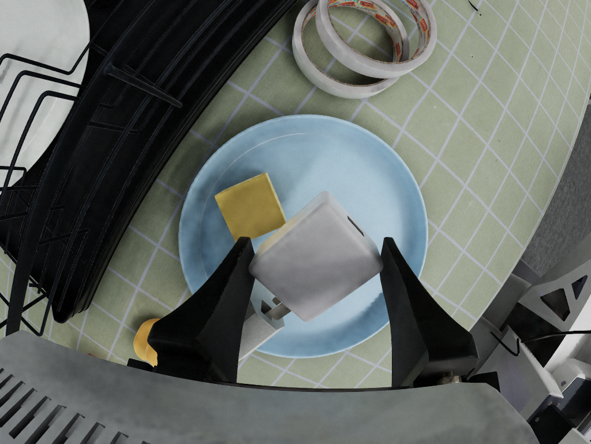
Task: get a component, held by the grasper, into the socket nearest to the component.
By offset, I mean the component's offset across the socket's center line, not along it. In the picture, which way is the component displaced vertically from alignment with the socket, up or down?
Down
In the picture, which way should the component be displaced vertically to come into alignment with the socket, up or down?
Up
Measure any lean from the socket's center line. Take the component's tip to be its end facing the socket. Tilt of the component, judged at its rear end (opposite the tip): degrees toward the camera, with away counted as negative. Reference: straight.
13°
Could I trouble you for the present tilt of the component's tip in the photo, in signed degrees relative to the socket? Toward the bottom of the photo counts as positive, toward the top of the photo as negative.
-4°
